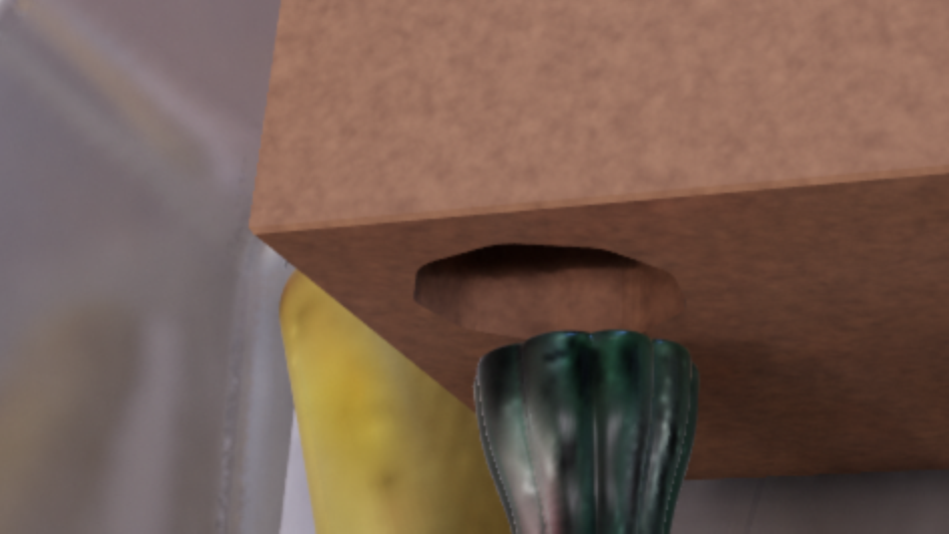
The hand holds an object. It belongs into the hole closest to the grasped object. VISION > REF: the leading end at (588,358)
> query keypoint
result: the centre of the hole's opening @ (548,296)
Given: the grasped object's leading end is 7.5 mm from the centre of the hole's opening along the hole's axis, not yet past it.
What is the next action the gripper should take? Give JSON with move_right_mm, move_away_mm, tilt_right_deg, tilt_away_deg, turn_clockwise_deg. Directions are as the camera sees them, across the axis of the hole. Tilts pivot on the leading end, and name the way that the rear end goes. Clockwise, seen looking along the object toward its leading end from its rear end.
{"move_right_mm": -4.4, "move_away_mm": 2.6, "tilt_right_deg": -1, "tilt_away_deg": 0, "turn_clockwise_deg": 0}
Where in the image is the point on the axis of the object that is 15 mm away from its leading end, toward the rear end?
(584,505)
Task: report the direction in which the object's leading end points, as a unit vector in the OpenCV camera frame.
[0.02, -0.89, 0.46]
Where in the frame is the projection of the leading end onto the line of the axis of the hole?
(545,364)
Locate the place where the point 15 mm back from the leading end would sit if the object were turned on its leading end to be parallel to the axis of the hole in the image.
(582,505)
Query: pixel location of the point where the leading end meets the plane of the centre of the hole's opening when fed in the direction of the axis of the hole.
(591,289)
